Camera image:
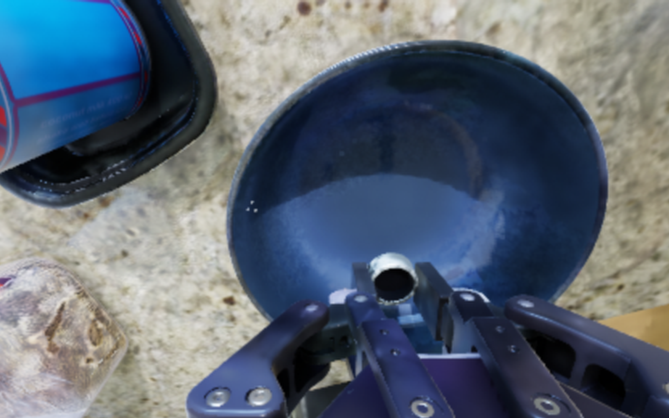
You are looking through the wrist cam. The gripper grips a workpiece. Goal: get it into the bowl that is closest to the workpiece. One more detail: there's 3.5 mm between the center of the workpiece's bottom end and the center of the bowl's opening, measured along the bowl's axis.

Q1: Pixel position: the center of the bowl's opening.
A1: (404, 253)
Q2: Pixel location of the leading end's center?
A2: (389, 273)
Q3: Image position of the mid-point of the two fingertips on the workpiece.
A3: (389, 279)
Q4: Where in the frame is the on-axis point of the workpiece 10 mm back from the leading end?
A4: (392, 284)
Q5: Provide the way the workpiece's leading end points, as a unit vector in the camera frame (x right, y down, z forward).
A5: [0.01, -0.49, 0.87]
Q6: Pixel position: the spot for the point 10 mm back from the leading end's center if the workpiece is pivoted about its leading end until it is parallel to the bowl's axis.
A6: (391, 286)
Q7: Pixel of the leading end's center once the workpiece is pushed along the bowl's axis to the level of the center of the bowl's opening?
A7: (388, 269)
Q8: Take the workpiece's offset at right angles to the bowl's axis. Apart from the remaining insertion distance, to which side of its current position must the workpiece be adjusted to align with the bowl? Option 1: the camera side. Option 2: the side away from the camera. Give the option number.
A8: 1
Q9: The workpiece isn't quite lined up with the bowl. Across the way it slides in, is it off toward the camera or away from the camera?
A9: away
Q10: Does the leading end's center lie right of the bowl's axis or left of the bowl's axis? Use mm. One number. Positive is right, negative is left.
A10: -9
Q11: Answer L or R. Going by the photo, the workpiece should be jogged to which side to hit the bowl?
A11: R
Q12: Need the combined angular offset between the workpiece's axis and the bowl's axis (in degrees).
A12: 6
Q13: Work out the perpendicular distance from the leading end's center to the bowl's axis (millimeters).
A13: 12
